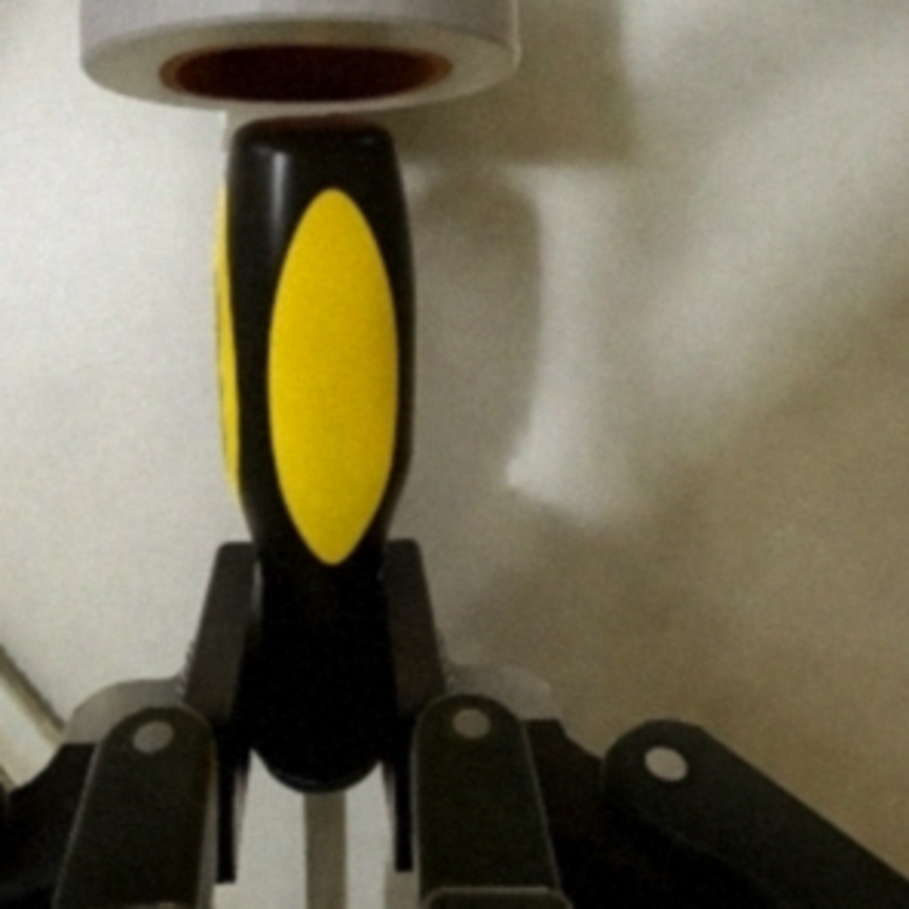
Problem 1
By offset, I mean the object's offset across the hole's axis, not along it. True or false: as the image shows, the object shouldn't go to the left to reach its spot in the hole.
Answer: False

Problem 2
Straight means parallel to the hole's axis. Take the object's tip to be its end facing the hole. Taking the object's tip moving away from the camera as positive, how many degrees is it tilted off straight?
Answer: -15.3°

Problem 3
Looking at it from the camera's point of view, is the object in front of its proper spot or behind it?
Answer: behind

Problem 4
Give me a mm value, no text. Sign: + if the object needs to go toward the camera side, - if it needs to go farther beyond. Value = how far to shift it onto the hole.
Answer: 8.1

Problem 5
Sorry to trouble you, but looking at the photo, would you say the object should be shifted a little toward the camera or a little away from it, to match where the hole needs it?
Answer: toward
